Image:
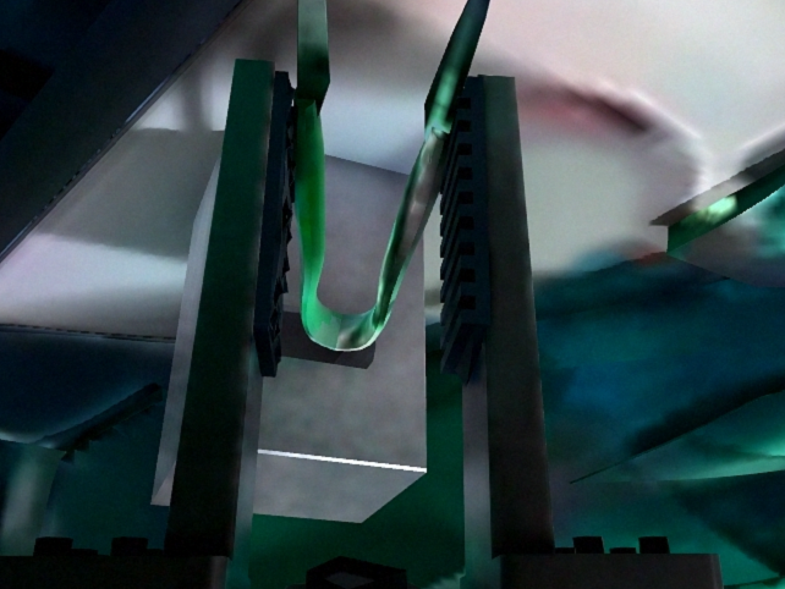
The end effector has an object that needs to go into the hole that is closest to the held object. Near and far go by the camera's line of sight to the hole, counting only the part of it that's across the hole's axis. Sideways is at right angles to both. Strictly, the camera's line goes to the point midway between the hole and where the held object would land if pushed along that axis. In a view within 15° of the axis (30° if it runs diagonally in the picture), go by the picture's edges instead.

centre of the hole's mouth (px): [321, 336]
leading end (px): [339, 335]
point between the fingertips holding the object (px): [374, 114]
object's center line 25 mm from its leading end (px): [349, 277]
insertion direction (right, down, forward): [-0.42, 0.50, 0.76]
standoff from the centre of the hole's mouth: 2.3 mm
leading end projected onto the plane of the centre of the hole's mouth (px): [336, 339]
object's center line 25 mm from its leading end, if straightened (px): [378, 283]
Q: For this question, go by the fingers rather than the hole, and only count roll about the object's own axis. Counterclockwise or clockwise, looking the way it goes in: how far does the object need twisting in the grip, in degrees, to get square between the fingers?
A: counterclockwise, 7 degrees
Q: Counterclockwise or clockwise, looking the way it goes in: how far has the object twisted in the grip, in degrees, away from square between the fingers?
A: clockwise, 7 degrees
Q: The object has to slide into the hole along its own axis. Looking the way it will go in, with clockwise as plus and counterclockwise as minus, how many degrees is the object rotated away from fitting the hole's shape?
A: +8°
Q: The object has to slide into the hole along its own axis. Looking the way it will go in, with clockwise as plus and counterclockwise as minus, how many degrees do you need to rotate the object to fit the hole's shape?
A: -8°
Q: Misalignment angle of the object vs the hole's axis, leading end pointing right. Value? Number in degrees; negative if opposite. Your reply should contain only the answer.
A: 13
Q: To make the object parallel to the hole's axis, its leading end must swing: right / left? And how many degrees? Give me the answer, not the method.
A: 13° left
